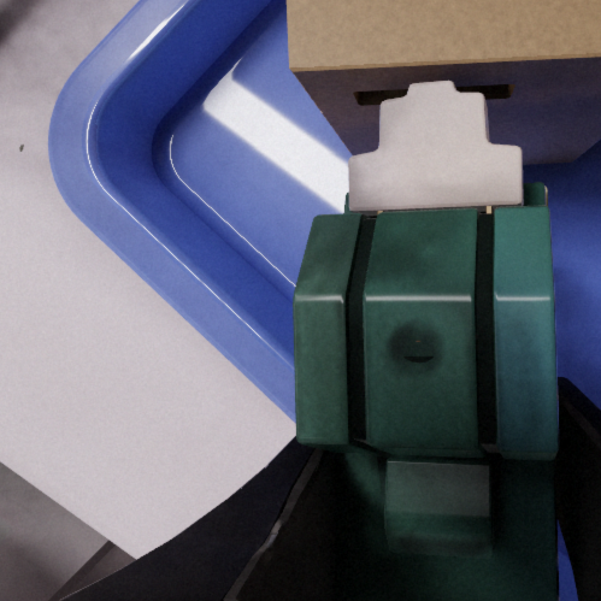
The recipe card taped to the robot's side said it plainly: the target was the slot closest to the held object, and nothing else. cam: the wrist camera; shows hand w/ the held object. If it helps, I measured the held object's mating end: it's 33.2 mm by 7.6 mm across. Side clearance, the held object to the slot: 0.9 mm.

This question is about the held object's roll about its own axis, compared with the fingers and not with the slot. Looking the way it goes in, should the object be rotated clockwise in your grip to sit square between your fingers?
Yes
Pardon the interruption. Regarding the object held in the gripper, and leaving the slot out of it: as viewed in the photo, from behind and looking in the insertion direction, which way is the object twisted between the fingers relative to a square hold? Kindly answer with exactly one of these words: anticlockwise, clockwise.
anticlockwise
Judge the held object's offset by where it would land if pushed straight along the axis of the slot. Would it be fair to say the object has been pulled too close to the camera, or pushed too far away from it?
pulled
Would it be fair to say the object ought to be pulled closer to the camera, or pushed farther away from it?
pushed
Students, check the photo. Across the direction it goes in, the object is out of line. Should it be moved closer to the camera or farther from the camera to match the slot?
Farther
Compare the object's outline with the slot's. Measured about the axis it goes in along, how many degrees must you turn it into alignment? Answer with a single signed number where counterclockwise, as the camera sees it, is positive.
-10 degrees
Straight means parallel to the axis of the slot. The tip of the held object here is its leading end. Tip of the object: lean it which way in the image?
Left
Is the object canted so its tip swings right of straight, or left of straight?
Right
